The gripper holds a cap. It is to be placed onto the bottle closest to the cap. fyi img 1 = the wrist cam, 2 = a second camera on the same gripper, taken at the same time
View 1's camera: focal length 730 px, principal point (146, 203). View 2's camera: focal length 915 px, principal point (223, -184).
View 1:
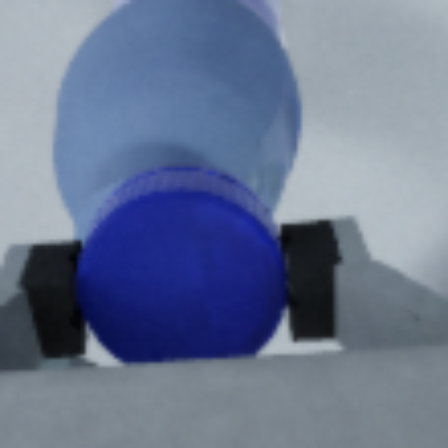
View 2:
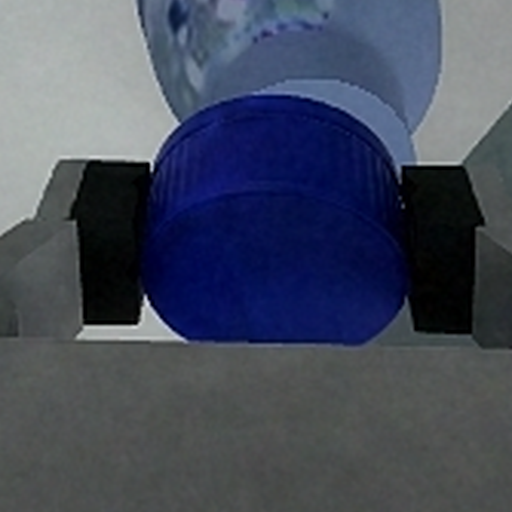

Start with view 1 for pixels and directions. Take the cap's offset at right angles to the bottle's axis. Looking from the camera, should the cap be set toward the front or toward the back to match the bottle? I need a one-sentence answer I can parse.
It should be set toward the back.

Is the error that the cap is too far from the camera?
No

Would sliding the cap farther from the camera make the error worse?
No

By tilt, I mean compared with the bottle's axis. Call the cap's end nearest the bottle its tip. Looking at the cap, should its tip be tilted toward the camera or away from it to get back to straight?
toward

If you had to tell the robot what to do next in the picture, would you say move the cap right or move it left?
I'd say move it left.
